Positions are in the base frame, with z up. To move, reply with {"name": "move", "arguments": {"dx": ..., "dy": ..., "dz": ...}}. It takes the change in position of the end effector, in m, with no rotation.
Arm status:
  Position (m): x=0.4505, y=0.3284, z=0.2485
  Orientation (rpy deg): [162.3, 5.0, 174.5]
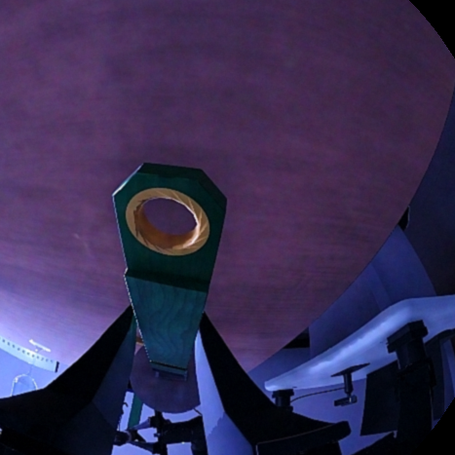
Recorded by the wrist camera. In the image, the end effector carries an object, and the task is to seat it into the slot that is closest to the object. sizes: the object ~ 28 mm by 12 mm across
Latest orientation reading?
[162.3, 5.0, 174.5]

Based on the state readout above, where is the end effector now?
x=0.4505, y=0.3284, z=0.2485

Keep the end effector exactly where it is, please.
{"name": "move", "arguments": {"dx": 0.0000, "dy": 0.0000, "dz": 0.0000}}
